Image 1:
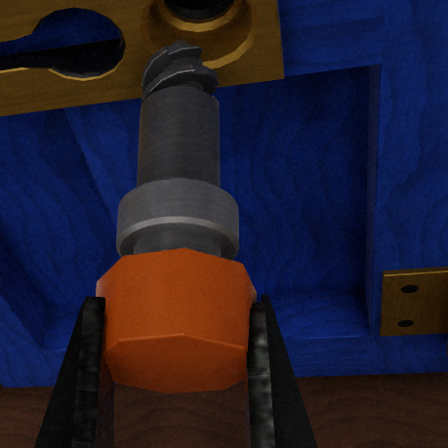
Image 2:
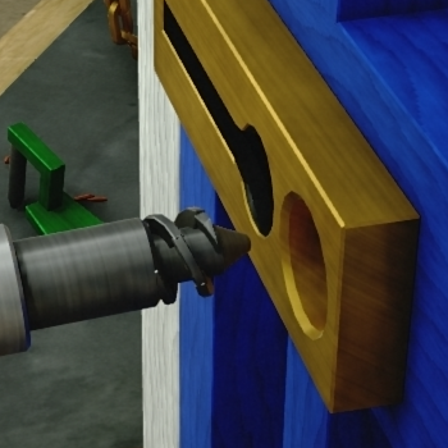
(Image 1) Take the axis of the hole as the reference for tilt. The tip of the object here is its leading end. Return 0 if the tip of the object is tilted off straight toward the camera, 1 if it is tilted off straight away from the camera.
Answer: 0

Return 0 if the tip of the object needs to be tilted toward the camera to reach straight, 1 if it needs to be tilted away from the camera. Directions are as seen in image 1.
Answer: 1

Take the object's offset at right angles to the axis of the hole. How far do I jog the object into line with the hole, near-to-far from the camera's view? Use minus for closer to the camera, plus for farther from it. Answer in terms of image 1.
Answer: +3 mm

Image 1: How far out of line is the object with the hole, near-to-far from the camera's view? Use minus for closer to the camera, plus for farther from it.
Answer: -3 mm

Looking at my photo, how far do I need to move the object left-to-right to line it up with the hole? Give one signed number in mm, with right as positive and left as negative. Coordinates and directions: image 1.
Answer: +3 mm

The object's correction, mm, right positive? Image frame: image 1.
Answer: 3 mm

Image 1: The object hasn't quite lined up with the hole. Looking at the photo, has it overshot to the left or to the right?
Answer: It has overshot to the left.
